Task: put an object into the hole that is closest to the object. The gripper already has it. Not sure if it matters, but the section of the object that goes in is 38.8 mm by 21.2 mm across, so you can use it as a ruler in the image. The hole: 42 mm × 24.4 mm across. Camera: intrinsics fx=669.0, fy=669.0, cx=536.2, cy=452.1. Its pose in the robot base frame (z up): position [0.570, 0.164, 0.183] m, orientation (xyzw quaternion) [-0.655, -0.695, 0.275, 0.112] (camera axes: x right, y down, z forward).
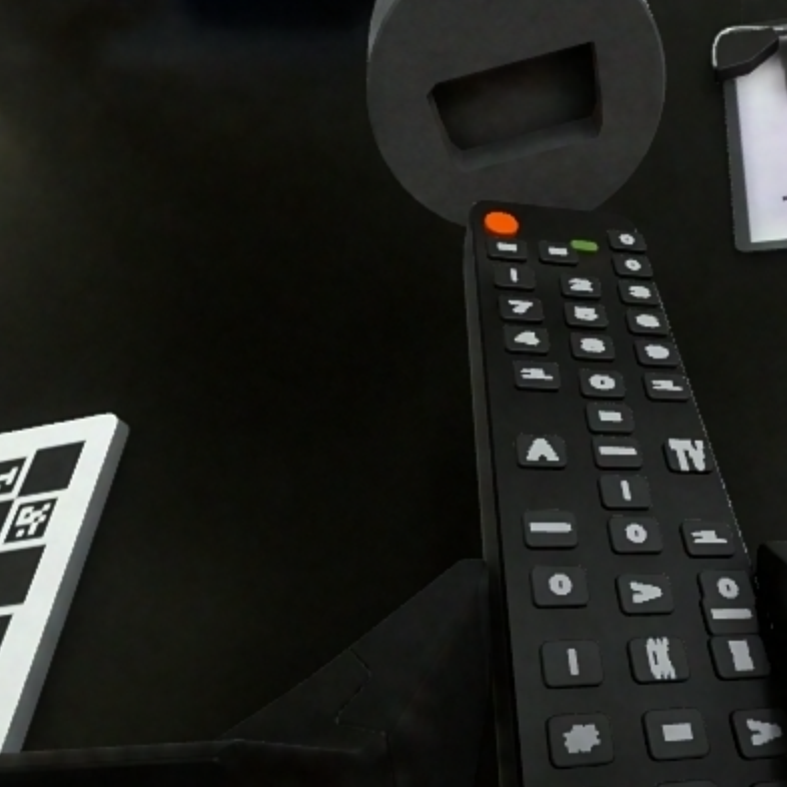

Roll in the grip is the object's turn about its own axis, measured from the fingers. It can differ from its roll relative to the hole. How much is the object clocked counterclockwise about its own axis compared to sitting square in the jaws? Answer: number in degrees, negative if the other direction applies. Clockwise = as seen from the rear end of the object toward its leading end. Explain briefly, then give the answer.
Across its leading end, its midline runs from x=468, y=230 to x=617, y=245
Square in the fingers, that would run from x=468, y=246 to x=620, y=230
So it's rolled about 14° clockwise
So: -14
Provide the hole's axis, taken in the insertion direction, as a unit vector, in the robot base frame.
[-0.97, -0.23, 0.00]
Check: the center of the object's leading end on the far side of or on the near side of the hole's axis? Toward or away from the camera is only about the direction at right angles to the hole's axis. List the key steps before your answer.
Leading end at x=545, y=238, hole at x=519, y=111
Gap along the axis ≈ 34.7 mm
Pushed straight in, it lands at x=529, y=154
Its miss has a component of 43.6 px to the far side
Scale that way ≈ 3.65 px/mm
Offset = 43.6 / 3.65 = 11.9 mm
So: far side
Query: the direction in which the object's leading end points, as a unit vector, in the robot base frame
[-0.97, -0.24, 0.00]
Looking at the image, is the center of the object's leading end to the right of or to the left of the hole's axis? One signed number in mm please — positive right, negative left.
0.5
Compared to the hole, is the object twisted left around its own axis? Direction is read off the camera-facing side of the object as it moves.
no
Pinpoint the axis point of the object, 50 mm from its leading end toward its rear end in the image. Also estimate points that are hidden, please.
x=576, y=401
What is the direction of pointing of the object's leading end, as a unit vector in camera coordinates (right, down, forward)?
[-0.12, -0.82, 0.56]
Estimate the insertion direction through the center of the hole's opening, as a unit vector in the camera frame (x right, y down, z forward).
[-0.12, -0.82, 0.56]
